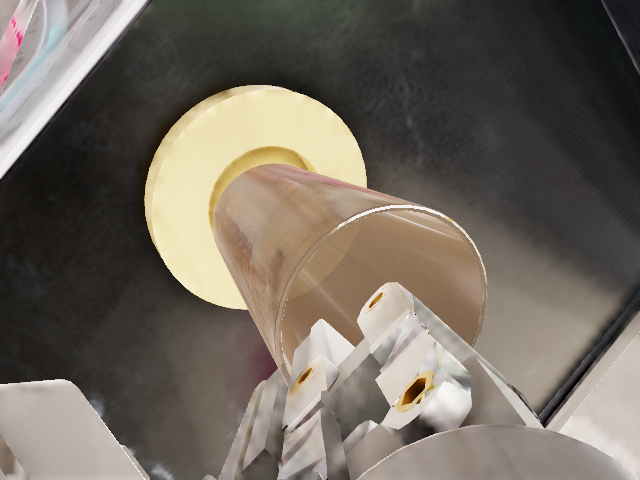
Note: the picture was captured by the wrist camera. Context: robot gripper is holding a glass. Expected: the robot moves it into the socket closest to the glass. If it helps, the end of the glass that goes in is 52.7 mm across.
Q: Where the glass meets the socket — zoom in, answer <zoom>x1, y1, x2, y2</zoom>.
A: <zoom>130, 100, 440, 410</zoom>
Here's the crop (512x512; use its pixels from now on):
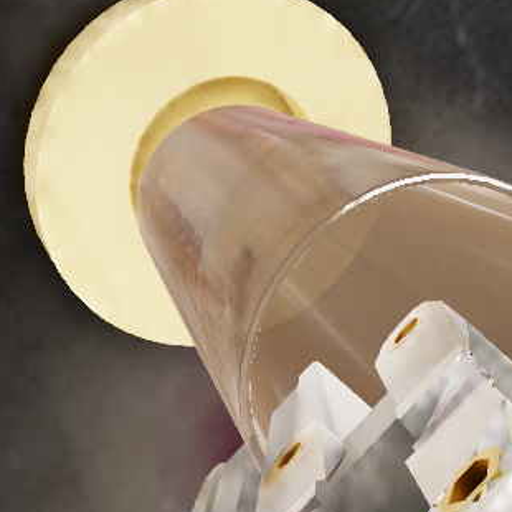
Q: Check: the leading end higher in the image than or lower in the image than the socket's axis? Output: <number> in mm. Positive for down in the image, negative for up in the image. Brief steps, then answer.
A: Leading end at [231, 199], socket at [228, 175]
Gap along the axis ≈ 4.1 mm
Pushed straight in, it lands at [225, 194]
Its miss has a component of 18.7 px down in the image
Scale that way ≈ 3.53 px/mm
Offset = 18.7 / 3.53 = 5.3 mm
Answer: 5.3
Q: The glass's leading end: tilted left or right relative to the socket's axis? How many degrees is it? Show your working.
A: Leading end at [231, 199]
50 mm back along its center line: [297, 255]
If it were straight, that would be at [314, 271]
The difference has a component of 16.8 px left
At about 4.16 px/mm, that's 16.8 / 4.16 = 4.0 mm
Its back end leans asin(4.0 / 50) = 5° that way, so its leading end points right
Answer: right, 5°
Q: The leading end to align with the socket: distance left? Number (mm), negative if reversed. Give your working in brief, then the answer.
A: Leading end at [231, 199], socket at [228, 175]
Gap along the axis ≈ 4.1 mm
Pushed straight in, it lands at [225, 194]
Its miss has a component of 3.1 px left
Scale that way ≈ 3.55 px/mm
Offset = 3.1 / 3.55 = 0.9 mm
Answer: -0.9
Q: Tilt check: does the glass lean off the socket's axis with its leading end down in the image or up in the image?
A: down
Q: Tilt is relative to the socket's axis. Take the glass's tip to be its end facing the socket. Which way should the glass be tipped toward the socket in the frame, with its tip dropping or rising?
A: rising
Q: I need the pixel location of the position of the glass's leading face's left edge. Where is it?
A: [136, 213]
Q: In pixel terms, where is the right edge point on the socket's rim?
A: [318, 161]
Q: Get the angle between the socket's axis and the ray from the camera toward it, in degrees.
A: 28°
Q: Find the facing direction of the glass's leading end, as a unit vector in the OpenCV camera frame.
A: [-0.36, -0.27, 0.89]
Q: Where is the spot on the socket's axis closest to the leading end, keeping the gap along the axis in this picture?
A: [233, 180]
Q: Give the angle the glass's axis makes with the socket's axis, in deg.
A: 7°
